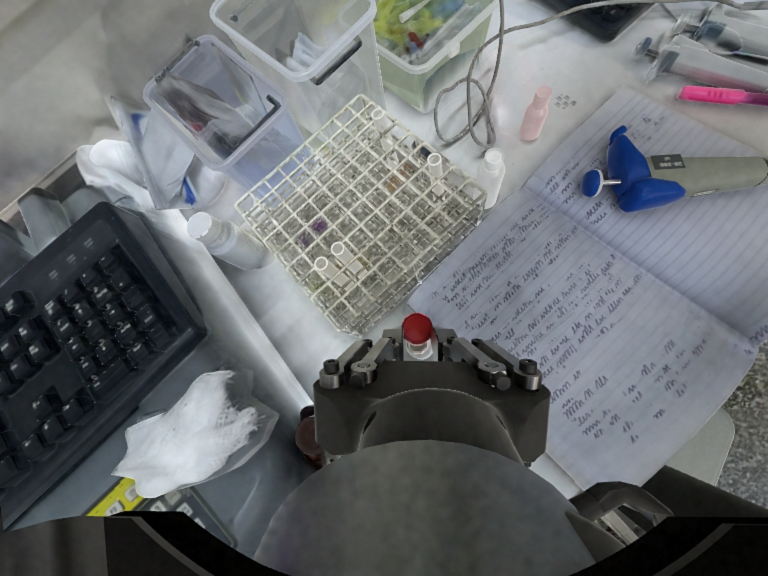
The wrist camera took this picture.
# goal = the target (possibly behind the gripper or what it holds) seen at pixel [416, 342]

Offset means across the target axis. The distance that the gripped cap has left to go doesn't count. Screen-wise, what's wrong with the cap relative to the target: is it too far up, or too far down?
It's too far up on the screen.
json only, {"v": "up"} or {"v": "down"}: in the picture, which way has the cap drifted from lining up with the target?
{"v": "up"}
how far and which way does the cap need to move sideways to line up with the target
2 mm left
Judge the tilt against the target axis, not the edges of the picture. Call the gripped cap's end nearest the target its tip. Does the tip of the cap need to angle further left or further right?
Further right
